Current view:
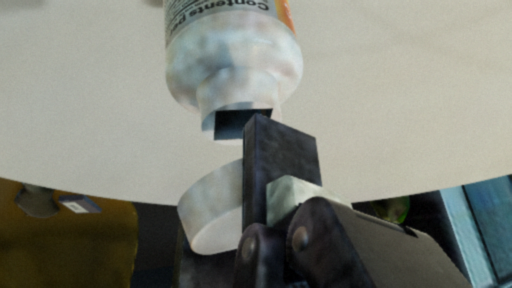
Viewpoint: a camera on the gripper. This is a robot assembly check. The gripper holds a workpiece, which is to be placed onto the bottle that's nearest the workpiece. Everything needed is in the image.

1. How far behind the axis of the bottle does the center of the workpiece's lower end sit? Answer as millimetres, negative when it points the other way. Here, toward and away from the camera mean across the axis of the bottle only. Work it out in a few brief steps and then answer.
Leading end at (237, 188), bottle at (242, 125)
Gap along the axis ≈ 32.7 mm
Pushed straight on, it lands at (227, 102)
Its miss has a component of 24.1 px toward the viewer
Scale that way ≈ 1.51 px/mm
Offset = 24.1 / 1.51 = 16.0 mm
Final answer: -16.0
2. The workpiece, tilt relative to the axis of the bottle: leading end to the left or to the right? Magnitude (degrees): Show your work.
Leading end at (237, 188)
10 mm back along its center line: (249, 216)
If it were straight, that would be at (241, 218)
The difference has a component of 9.1 px to the right
At about 3.31 px/mm, that's 9.1 / 3.31 = 2.7 mm
Its rear end leans asin(2.7 / 10) = 16° that way, so its leading end points to the left
Final answer: 16° left
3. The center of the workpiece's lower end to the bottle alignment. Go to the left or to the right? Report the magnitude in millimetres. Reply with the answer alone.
4.4 mm right
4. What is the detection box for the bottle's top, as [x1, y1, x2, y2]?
[201, 101, 282, 145]
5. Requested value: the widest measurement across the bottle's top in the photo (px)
81
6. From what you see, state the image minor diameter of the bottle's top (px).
43
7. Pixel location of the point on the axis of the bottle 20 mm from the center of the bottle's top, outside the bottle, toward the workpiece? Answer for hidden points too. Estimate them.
(248, 172)
